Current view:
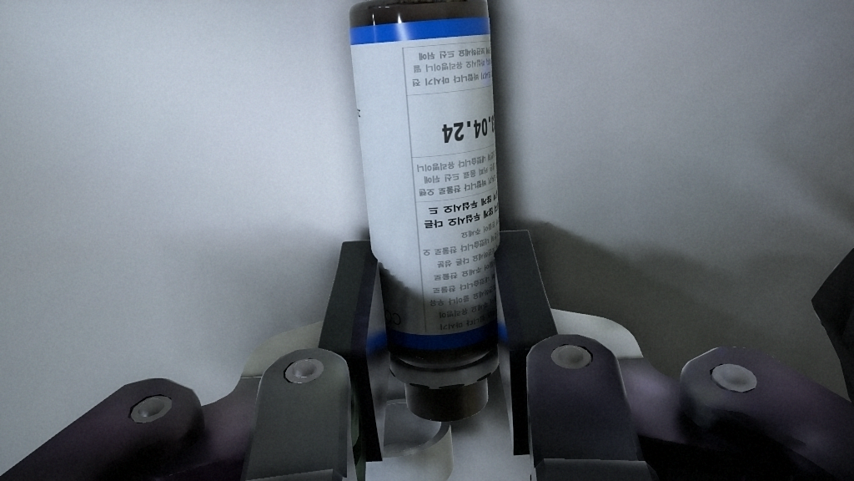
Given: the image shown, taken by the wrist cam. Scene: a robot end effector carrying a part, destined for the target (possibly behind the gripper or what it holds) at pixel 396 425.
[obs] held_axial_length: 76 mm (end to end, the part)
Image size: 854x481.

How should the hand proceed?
Shift the part 11 mm left and 1 mm towards the camera. Then guide it straight in.
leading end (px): [447, 400]
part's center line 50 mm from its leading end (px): [428, 152]
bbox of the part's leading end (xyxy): [406, 381, 488, 422]
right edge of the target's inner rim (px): [441, 420]
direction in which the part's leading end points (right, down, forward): [0.08, 0.96, 0.28]
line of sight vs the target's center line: 59 deg
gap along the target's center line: 4 mm
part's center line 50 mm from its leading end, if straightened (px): [421, 153]
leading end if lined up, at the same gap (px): [394, 410]
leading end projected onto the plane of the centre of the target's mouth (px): [448, 416]
